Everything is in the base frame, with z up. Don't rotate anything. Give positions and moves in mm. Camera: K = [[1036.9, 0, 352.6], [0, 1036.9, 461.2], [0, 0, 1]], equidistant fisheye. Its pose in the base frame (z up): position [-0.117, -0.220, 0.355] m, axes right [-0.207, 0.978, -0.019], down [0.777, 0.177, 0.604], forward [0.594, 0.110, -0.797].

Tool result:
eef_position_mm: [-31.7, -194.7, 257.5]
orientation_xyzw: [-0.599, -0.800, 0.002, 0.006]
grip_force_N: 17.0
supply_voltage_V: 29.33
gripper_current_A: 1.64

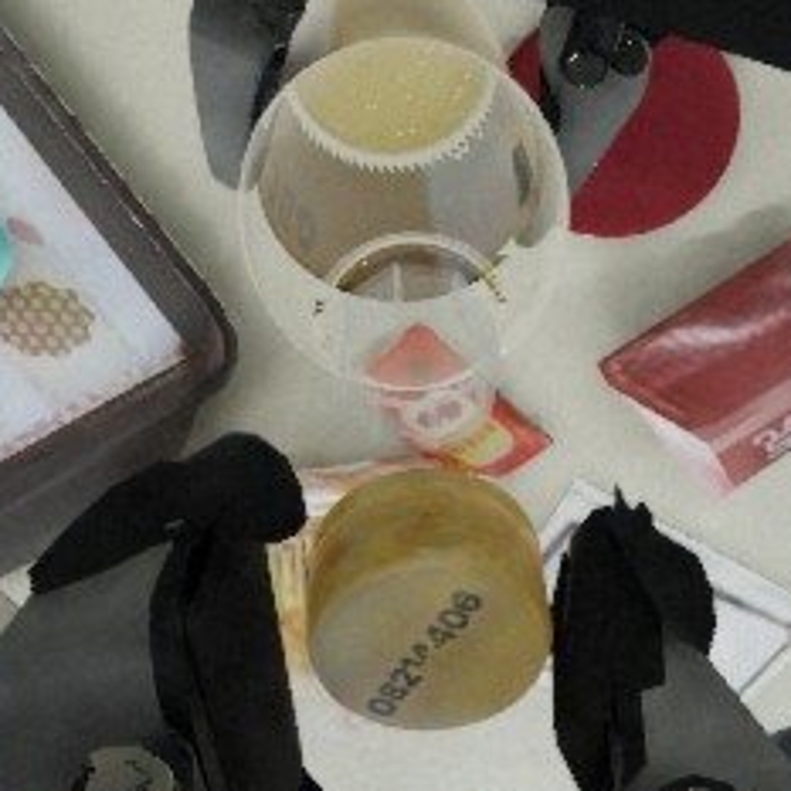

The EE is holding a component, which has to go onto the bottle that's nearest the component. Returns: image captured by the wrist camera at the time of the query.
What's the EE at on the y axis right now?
-194.7 mm
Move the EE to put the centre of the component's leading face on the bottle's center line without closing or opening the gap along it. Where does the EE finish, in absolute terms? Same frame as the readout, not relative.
[-43.0, -197.8, 257.5]
